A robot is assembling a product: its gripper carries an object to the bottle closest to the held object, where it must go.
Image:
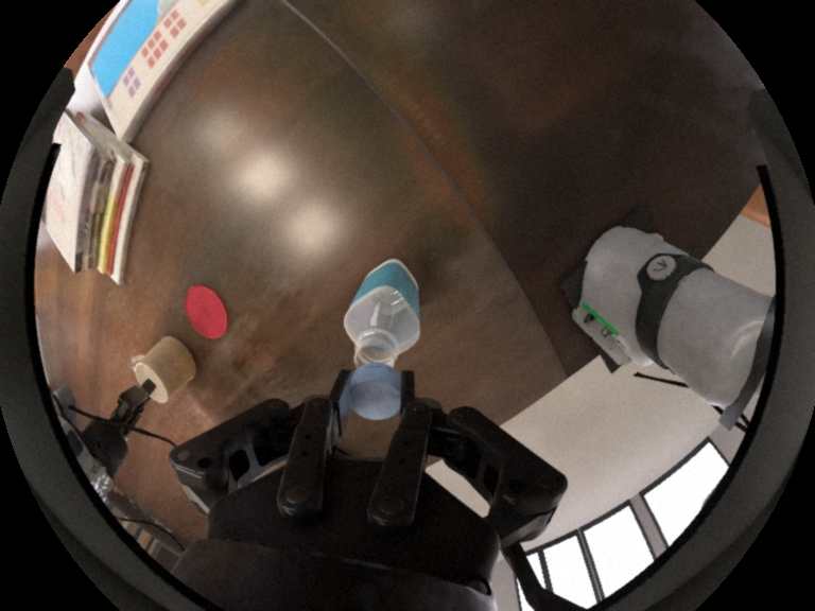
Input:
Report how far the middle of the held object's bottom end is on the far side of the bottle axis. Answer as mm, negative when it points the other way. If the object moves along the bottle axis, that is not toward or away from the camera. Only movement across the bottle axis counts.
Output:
-1.4
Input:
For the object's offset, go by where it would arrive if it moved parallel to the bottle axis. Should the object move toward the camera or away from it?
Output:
away
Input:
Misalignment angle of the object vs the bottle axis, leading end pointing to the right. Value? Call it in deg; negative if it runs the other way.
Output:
-2
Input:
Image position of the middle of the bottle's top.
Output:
x=373, y=361
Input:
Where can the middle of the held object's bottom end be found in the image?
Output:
x=377, y=384
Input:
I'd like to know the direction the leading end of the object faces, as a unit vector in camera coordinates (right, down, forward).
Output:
[-0.01, -0.35, 0.93]
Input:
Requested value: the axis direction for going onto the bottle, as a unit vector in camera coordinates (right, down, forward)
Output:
[0.02, -0.39, 0.92]
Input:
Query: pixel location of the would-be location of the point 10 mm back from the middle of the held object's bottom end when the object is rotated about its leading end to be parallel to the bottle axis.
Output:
x=375, y=395
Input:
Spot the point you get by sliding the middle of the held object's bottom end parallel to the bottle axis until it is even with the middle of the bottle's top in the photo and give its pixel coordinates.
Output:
x=381, y=361
